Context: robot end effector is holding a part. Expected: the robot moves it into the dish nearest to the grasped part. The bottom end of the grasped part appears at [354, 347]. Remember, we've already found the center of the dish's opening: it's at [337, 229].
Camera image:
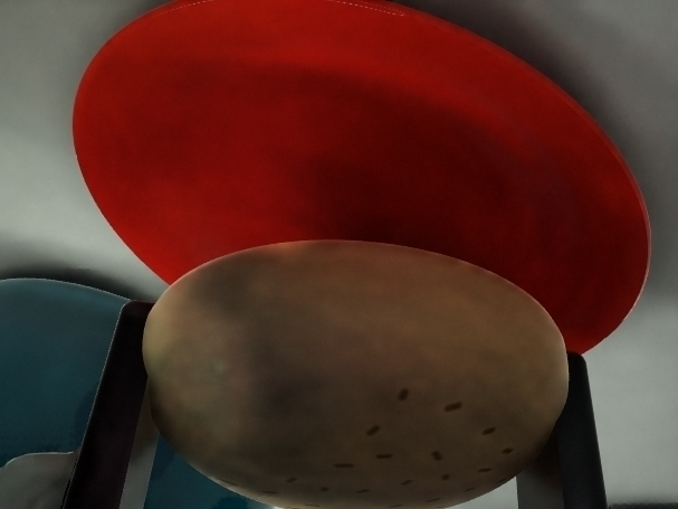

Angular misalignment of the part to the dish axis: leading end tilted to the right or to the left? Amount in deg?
left, 12°
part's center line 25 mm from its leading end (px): [346, 495]
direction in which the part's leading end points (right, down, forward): [0.07, -0.83, 0.55]

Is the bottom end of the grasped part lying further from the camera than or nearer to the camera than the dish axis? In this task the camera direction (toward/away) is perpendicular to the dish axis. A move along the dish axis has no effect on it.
further

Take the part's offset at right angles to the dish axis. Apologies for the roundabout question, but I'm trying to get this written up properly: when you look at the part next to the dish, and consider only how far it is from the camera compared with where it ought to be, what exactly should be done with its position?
Move it closer to the camera

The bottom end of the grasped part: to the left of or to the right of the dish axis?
right

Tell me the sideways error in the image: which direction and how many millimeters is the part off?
Right, 9 mm
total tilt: 12°
